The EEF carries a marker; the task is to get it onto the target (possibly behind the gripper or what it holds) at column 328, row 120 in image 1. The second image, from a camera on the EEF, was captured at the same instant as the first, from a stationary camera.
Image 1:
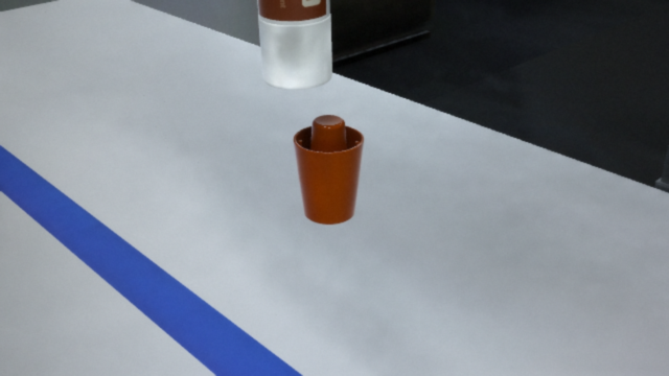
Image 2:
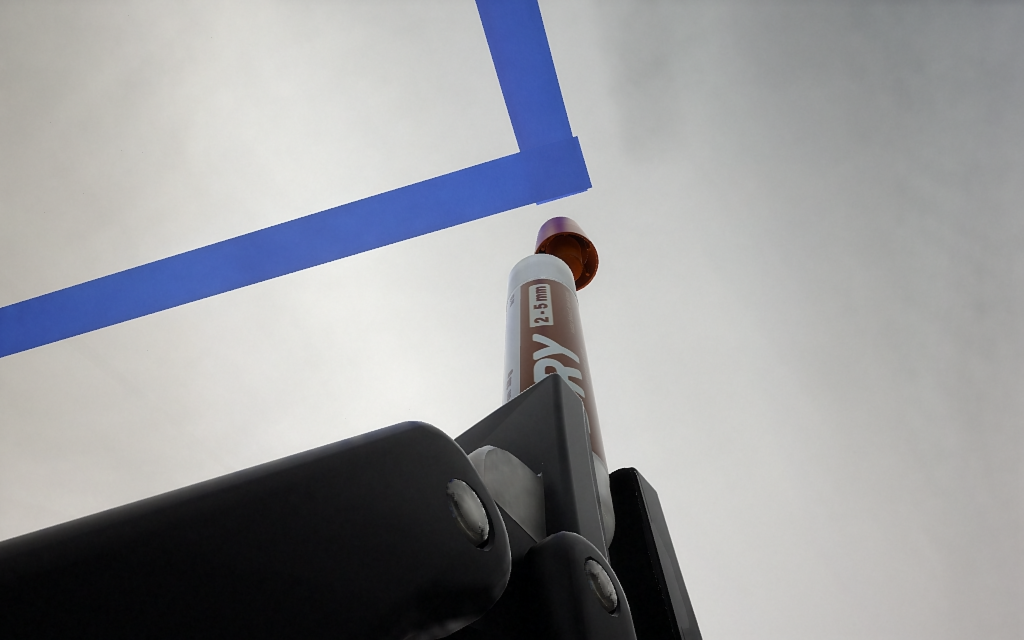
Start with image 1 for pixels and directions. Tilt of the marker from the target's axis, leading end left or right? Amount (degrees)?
right, 1 degree
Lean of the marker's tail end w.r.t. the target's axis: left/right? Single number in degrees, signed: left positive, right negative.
1
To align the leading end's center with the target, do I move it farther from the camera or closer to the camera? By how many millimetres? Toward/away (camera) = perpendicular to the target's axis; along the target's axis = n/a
farther, 3 mm
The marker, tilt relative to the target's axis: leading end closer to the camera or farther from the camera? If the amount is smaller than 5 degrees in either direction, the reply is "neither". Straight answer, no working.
neither
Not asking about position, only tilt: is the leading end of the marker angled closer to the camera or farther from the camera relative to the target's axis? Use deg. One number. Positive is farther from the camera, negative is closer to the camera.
1
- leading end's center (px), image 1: [297, 77]
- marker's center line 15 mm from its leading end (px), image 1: [294, 19]
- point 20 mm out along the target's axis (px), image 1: [327, 47]
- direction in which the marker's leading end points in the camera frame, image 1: [0.02, 0.87, 0.49]
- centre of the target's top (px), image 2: [567, 269]
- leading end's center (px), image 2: [540, 284]
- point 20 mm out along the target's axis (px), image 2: [573, 297]
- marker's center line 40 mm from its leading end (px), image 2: [545, 357]
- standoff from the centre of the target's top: 13 mm
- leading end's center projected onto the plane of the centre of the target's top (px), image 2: [538, 266]
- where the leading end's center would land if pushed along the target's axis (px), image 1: [299, 124]
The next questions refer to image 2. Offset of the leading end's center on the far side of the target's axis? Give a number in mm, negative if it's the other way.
-2
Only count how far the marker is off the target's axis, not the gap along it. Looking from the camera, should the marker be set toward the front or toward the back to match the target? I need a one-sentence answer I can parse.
It should be set toward the back.
